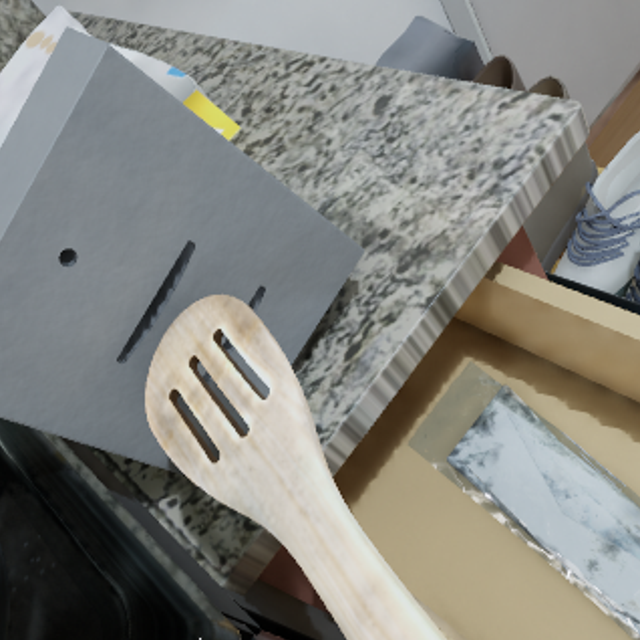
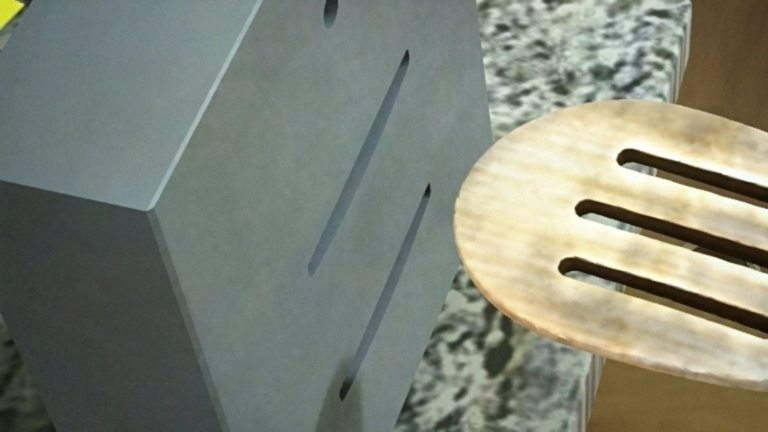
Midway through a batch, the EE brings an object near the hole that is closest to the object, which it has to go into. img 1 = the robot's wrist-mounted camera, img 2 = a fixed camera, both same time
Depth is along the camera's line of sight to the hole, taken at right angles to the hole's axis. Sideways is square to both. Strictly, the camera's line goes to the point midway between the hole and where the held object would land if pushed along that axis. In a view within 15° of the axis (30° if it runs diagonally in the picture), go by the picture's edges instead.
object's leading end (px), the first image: (172, 328)
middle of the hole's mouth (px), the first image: (158, 304)
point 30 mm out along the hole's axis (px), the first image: (192, 335)
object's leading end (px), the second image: (466, 180)
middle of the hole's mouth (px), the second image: (361, 163)
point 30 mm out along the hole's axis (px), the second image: (507, 192)
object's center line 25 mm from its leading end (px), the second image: (587, 213)
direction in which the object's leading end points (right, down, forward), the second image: [-0.88, -0.26, 0.41]
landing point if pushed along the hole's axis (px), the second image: (354, 157)
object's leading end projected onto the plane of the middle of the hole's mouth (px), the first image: (146, 305)

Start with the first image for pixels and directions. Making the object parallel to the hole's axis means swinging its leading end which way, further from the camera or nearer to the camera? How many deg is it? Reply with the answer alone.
1° nearer

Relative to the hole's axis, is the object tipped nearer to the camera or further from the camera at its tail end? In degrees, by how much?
1° nearer

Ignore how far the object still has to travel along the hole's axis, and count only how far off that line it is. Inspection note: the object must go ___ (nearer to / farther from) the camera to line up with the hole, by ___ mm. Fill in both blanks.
Farther from, 4 mm

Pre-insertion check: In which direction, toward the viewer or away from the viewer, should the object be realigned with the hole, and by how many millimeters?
Away from the viewer, 4 mm

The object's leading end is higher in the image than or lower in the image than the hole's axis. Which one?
lower

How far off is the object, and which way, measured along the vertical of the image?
3 mm toward the bottom

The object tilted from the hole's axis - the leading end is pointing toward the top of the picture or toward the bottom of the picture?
up

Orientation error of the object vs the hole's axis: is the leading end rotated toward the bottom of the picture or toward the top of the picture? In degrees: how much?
8° up

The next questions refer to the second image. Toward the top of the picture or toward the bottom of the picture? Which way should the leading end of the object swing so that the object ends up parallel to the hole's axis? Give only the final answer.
down
